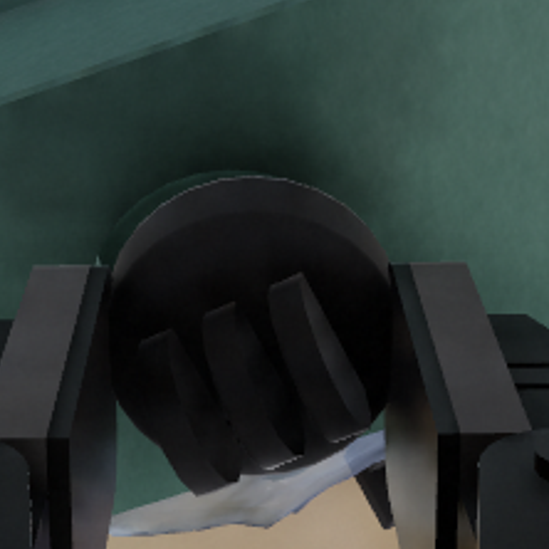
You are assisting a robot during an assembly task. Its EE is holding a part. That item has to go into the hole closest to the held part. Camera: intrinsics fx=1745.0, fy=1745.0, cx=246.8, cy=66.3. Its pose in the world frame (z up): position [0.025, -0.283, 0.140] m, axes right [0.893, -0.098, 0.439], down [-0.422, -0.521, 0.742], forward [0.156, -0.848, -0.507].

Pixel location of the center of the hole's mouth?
[230, 295]
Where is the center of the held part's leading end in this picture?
[252, 303]
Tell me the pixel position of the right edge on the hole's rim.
[369, 284]
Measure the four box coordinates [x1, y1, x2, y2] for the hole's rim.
[91, 170, 368, 412]
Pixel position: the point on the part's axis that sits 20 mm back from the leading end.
[255, 426]
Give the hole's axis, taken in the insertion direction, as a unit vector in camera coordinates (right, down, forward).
[-0.04, -0.39, 0.92]
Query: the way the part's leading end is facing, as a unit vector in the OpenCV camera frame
[-0.01, -0.38, 0.92]
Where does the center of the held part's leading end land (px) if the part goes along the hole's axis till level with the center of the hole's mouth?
[247, 248]
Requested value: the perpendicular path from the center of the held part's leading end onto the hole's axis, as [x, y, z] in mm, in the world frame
[-3.3, -4.0, 1.9]
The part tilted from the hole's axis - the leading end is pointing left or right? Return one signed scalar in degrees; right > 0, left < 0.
2
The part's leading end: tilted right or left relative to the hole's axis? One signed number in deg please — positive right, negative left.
2
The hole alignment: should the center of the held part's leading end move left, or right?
left
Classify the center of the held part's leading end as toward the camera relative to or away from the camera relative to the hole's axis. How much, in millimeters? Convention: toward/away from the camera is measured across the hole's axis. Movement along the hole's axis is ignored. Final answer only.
toward, 5 mm
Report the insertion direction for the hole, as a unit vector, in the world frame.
[0.27, -0.58, -0.77]
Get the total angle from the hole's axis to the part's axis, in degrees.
2 degrees
